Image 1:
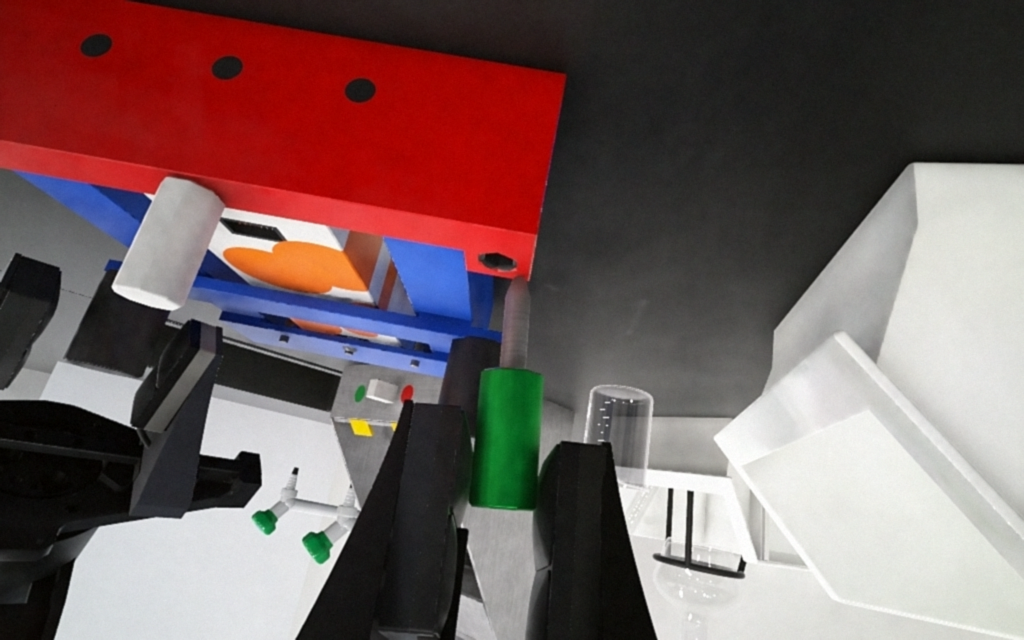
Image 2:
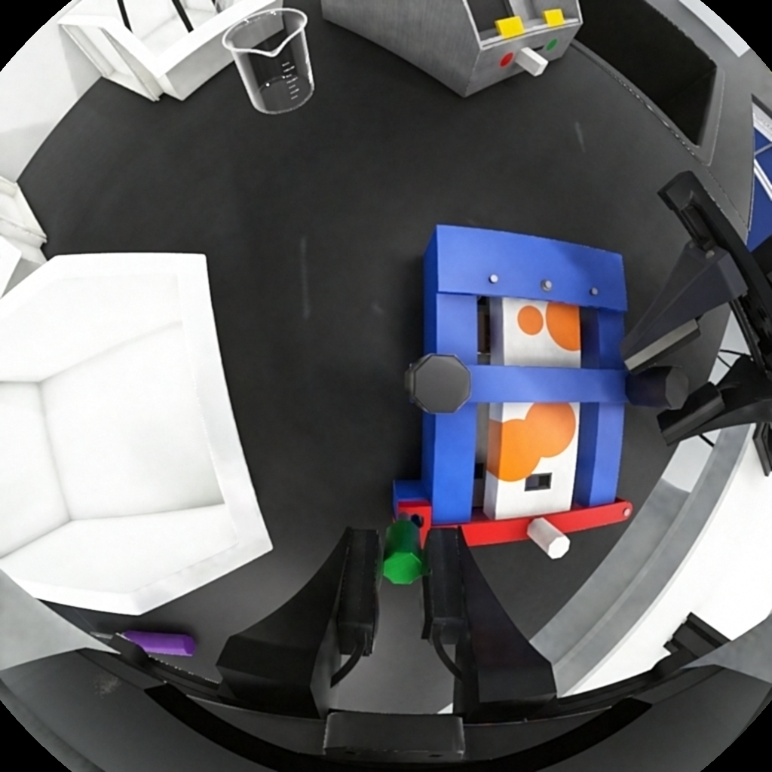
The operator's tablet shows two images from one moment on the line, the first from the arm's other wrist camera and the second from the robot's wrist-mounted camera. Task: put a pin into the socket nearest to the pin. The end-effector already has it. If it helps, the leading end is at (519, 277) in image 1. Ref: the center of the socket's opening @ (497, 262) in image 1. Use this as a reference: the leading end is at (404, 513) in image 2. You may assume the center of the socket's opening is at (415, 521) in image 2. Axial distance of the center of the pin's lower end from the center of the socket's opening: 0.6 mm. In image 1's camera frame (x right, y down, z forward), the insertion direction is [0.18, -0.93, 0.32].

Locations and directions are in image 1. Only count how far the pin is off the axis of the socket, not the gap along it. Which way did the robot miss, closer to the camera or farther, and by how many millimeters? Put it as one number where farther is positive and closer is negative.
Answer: +5 mm
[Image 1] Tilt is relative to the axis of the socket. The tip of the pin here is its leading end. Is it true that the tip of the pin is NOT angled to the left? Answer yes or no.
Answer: no
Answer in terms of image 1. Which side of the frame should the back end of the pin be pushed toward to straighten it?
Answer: Left
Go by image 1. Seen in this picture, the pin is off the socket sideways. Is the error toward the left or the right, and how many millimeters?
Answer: Toward the right, 6 mm
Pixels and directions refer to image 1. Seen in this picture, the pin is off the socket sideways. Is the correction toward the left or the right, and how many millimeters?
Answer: Toward the left, 6 mm
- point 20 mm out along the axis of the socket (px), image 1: (480, 343)
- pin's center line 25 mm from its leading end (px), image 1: (511, 378)
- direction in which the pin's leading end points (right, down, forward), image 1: [0.08, -0.94, 0.32]
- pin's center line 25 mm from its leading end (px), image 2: (403, 535)
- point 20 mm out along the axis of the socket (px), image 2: (420, 539)
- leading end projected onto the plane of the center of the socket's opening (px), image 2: (403, 513)
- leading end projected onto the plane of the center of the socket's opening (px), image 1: (519, 275)
